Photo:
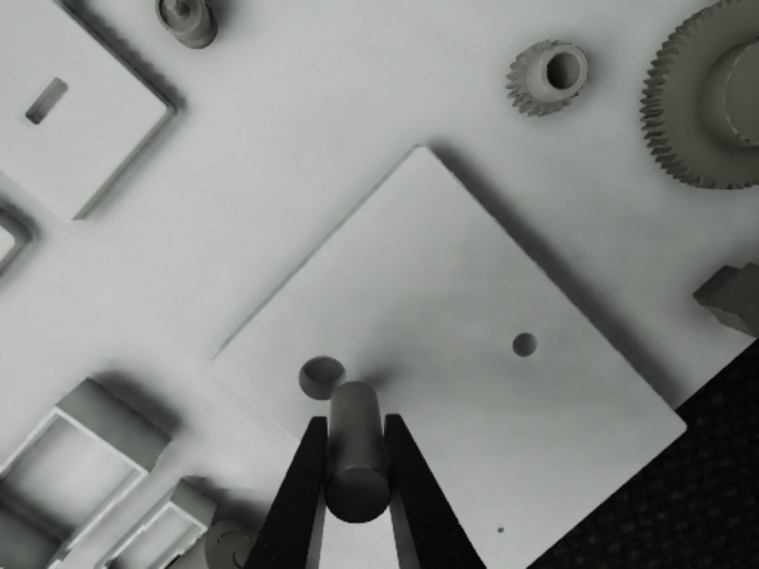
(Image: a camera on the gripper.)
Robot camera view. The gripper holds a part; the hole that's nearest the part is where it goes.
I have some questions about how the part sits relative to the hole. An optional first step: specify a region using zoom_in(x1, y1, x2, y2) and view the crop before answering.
zoom_in(260, 260, 500, 500)
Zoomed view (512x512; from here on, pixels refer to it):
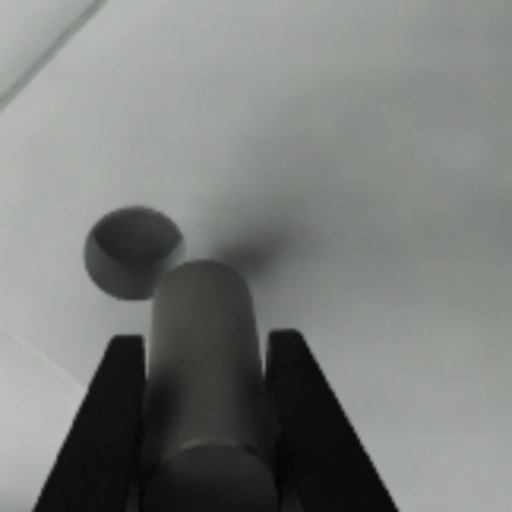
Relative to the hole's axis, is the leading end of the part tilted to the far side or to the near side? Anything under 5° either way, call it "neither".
neither
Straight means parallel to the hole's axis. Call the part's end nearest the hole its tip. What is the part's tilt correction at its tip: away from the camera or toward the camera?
The tip needs 1.8° toward the camera.
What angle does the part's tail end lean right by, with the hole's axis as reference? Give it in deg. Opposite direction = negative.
-0.6
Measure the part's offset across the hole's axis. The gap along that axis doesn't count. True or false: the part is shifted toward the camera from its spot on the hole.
False
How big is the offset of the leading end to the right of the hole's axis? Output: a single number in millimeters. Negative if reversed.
+10.9
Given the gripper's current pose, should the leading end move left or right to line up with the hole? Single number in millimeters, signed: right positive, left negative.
-10.9
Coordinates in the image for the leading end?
(202,305)
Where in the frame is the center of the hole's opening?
(135,254)
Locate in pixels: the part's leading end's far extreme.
(201,351)
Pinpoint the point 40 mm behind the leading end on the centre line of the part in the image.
(208,454)
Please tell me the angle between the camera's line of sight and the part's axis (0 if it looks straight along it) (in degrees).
25.9°
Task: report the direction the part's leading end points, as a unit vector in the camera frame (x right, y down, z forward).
[-0.07, -0.21, 0.98]
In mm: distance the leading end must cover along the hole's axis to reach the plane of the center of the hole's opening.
8.7 mm
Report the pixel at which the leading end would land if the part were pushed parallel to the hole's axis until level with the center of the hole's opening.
(201,280)
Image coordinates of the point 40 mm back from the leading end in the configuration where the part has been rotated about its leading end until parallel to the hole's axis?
(211,464)
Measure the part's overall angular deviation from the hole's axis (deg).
1.9°
